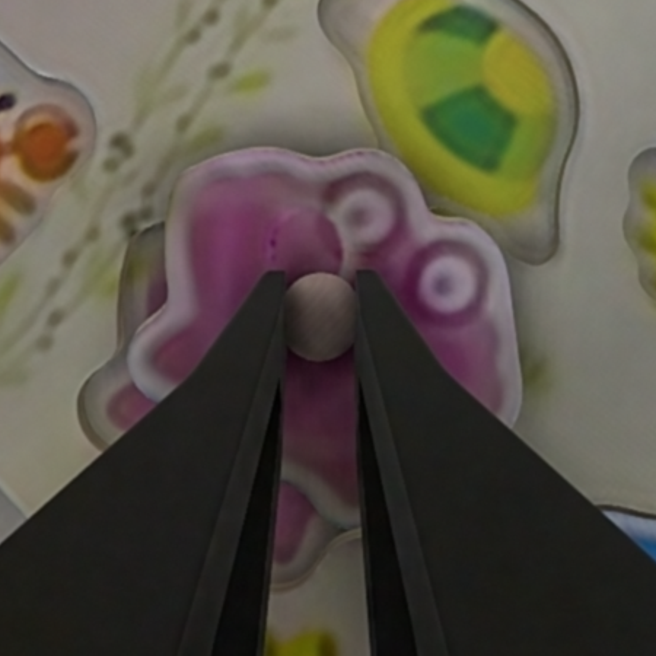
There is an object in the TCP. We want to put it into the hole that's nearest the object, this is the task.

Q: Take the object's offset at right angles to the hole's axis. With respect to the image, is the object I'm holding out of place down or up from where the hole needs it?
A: up

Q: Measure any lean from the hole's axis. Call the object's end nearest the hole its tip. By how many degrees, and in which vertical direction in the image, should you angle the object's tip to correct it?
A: 9° down

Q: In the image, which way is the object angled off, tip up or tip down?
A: Tip up

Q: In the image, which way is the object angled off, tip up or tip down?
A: Tip up

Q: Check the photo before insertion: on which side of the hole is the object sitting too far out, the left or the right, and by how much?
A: The right, 11.5 mm

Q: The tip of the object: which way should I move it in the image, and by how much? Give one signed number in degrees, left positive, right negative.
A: -5°

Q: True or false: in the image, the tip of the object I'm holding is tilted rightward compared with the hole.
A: False
